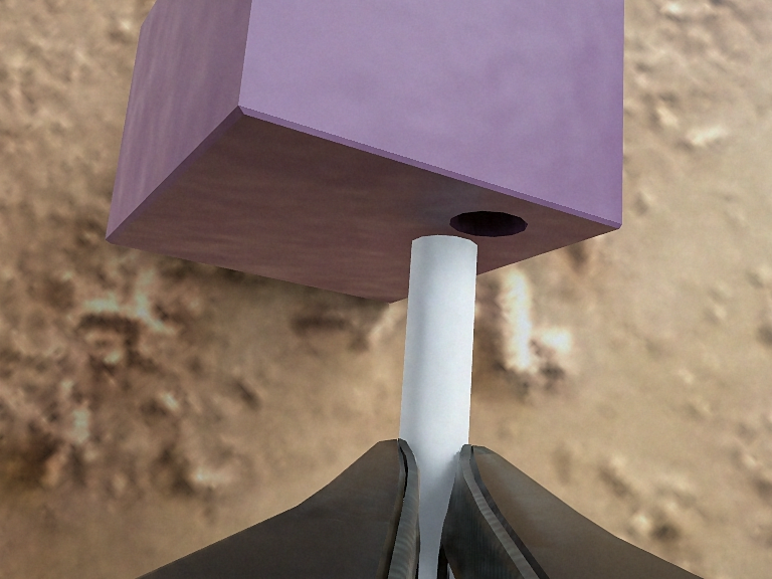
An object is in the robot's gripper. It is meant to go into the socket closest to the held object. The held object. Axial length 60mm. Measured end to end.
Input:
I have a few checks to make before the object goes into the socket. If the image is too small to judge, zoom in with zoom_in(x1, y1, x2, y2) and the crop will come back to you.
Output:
zoom_in(300, 140, 700, 540)
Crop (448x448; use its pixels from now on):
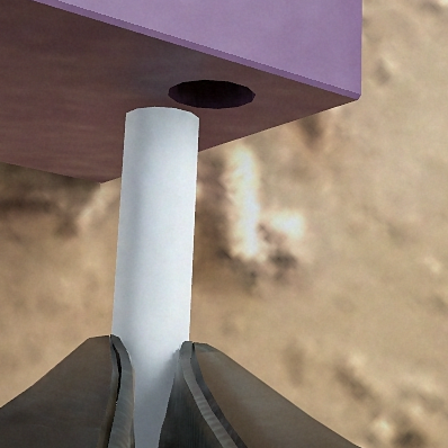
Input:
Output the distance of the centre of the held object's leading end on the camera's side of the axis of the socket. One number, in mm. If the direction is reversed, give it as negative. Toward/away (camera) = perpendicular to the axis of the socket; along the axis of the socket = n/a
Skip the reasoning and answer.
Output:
-0.4
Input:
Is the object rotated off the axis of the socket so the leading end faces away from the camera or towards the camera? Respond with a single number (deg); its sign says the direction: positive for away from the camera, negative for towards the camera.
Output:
0
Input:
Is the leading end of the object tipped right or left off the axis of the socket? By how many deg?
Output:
0°
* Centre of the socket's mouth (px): (211, 95)
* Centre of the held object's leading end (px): (162, 118)
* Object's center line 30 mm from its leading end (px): (145, 406)
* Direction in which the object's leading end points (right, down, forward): [0.07, -0.97, 0.25]
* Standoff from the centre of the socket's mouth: 2.8 mm
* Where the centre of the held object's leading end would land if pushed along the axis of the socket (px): (163, 93)
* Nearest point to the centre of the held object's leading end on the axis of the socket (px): (209, 120)
